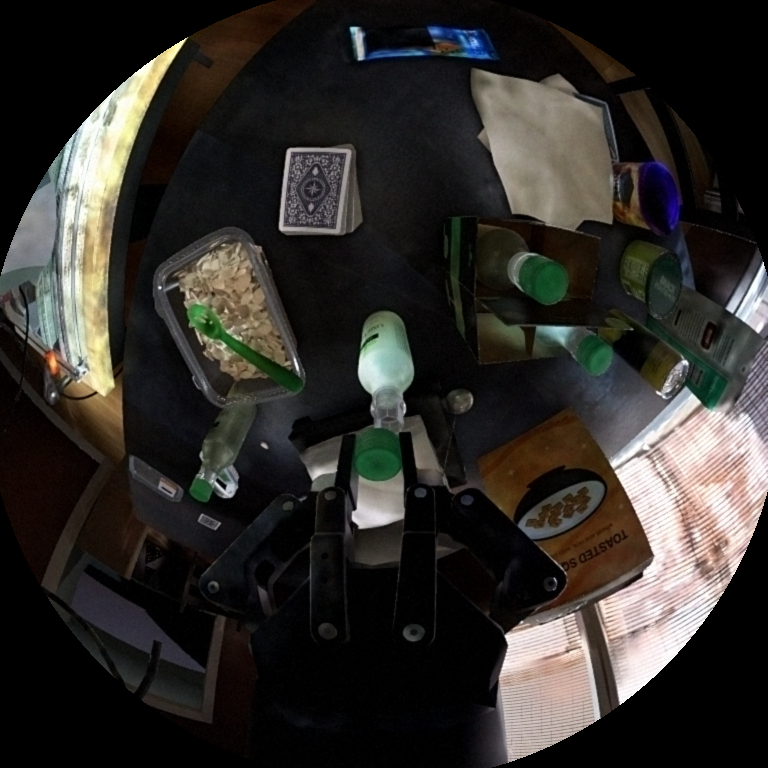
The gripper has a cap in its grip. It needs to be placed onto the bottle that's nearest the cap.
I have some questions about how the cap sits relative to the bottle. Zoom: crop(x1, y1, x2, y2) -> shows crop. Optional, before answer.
crop(280, 380, 440, 540)
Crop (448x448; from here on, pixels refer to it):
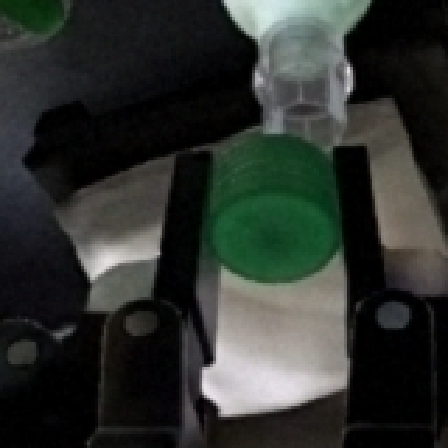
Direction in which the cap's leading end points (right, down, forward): [-0.01, -0.43, 0.90]
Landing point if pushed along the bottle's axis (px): (274, 90)
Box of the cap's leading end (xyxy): [212, 129, 337, 226]
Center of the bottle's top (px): (305, 129)
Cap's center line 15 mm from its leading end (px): (274, 229)
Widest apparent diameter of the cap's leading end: 124 px
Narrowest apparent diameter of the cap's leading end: 97 px
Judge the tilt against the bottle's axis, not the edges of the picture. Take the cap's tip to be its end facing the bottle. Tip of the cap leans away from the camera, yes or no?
Yes
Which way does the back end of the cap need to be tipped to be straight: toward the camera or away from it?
The back end needs to be tipped away from the camera.
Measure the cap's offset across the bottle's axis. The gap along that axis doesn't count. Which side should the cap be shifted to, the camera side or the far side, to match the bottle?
The far side, 12.9 mm.
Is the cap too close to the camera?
Yes.
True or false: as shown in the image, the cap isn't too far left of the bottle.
False
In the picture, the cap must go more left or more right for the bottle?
More right
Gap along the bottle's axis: 27.7 mm
